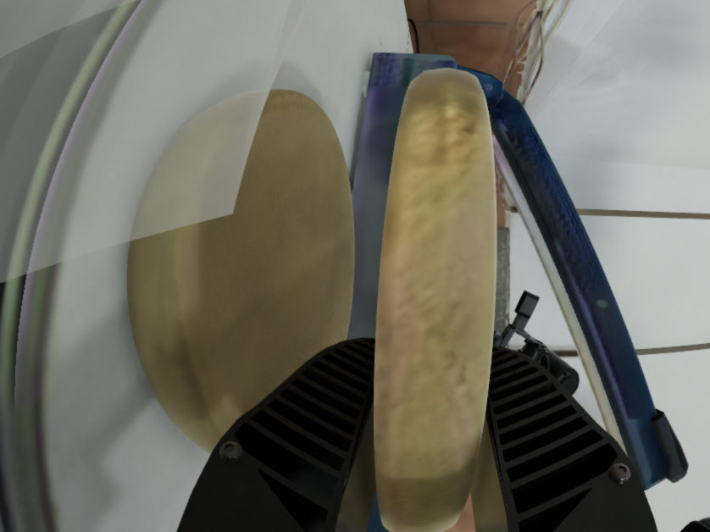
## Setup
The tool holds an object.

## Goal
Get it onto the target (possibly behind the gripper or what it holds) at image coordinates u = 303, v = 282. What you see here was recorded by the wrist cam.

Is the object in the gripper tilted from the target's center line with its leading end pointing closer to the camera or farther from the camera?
Closer
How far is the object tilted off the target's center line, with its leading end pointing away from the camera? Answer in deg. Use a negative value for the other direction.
-6
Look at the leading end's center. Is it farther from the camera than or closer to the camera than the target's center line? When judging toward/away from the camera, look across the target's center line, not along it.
Closer
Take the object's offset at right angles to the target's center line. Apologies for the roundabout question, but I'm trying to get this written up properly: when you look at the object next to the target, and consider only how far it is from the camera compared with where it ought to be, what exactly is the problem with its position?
It's too close to the camera
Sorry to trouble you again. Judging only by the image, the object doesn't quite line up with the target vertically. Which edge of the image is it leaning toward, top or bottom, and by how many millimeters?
Bottom, 3.8 mm
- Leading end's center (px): (404, 302)
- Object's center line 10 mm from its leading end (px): (435, 304)
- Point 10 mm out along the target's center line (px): (326, 285)
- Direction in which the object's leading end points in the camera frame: [-1.00, -0.06, 0.00]
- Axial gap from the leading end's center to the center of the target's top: 44.0 mm
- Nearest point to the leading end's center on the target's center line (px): (413, 292)
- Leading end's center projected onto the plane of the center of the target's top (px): (283, 290)
